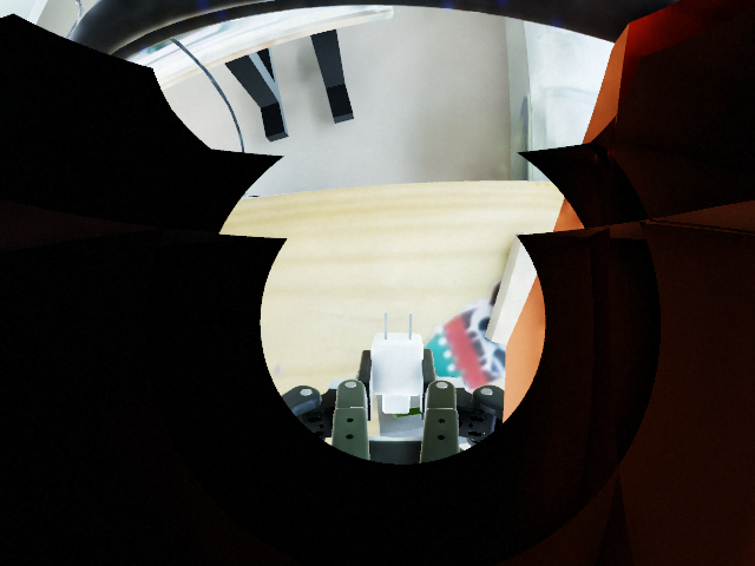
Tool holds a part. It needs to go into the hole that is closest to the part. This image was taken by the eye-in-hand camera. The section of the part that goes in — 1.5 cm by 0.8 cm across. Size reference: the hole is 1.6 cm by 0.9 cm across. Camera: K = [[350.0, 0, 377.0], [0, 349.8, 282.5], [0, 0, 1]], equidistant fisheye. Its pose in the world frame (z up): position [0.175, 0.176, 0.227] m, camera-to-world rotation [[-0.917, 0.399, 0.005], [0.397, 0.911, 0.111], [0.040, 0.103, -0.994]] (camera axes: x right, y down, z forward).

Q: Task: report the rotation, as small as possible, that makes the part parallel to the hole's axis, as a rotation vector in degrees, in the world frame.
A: [1, 0, 8]
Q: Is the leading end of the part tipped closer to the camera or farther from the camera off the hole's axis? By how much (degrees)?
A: Farther, 0.6°
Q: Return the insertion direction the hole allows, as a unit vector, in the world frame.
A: [0.28, 0.96, 0.00]
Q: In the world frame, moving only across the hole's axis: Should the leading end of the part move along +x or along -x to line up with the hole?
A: -x
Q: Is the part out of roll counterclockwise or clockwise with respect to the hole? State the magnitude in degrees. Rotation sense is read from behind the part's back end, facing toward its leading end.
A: Clockwise, 7.0°
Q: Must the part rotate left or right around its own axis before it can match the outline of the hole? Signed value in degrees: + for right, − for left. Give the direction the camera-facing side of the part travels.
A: 7.0
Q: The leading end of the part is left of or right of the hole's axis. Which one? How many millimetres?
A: Left, 7.1 mm
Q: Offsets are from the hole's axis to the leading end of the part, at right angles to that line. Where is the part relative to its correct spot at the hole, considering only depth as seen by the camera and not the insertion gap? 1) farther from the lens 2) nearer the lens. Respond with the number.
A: 2
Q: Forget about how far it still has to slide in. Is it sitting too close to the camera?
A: Yes
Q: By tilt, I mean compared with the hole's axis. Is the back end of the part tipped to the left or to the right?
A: right
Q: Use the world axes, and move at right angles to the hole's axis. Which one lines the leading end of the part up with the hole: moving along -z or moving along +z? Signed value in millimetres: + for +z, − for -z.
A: -5.6
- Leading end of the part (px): (395, 411)
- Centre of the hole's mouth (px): (408, 412)
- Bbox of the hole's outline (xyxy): [394, 406, 423, 417]
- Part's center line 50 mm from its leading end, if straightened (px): (385, 325)
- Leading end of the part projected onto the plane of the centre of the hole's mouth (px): (396, 418)
